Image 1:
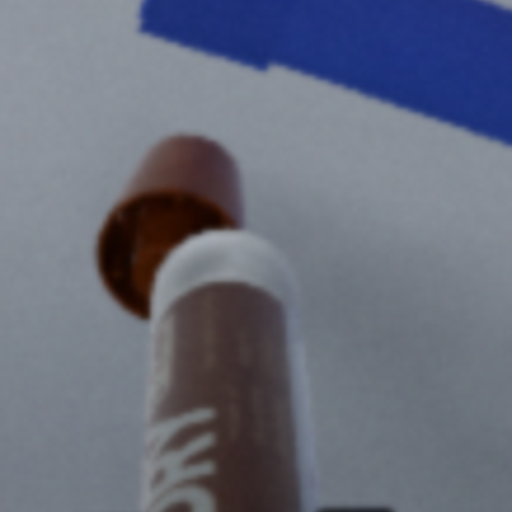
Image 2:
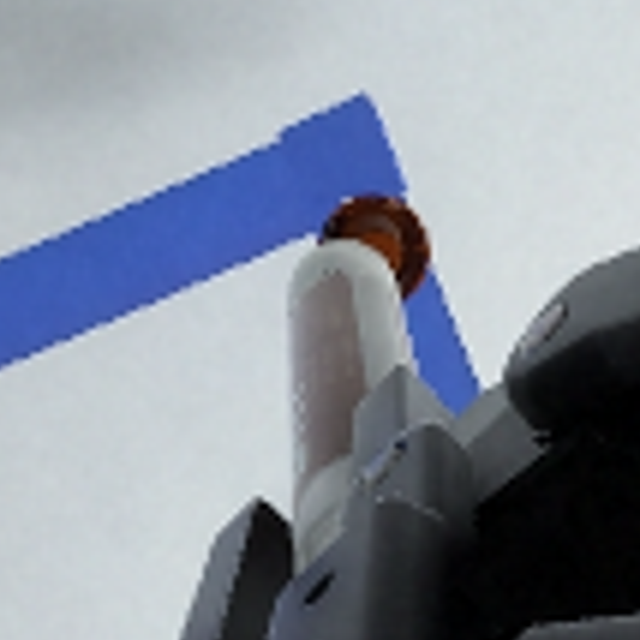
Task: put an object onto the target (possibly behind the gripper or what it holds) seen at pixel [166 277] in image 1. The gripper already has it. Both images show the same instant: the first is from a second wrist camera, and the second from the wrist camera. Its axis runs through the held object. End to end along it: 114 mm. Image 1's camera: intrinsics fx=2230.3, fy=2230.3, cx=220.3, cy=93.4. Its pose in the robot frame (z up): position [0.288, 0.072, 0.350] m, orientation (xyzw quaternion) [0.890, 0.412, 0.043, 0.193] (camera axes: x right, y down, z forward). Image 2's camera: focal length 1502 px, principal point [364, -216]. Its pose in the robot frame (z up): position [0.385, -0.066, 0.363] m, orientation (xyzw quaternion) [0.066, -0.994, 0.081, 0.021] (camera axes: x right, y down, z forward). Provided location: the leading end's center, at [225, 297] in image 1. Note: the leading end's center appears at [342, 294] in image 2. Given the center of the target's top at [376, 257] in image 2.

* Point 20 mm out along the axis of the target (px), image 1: [148, 356]
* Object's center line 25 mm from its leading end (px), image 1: [227, 380]
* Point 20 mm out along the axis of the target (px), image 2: [383, 276]
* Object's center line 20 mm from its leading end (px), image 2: [347, 336]
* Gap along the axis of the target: 4.5 mm
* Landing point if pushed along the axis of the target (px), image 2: [341, 289]
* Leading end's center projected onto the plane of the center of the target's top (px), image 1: [228, 280]
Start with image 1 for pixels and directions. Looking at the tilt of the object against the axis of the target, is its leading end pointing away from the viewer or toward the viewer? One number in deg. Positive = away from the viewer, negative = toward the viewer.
7
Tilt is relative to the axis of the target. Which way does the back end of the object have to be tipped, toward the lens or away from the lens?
Away from the lens
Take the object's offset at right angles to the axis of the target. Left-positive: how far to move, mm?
7.6 mm
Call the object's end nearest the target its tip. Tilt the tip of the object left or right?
Right
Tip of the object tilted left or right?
Left
